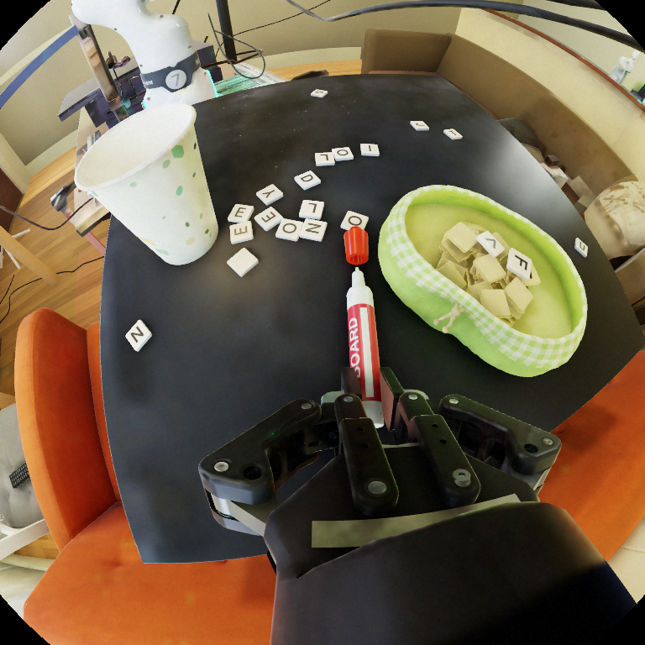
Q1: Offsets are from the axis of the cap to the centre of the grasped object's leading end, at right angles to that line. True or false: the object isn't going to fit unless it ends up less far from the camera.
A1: True
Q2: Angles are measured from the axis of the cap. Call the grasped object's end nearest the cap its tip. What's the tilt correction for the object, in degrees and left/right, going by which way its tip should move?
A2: 1.5° right
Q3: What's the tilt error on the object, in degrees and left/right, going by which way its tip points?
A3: 1.5° left
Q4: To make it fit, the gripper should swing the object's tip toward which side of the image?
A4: Right
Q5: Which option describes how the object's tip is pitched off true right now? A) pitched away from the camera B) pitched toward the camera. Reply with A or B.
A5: A
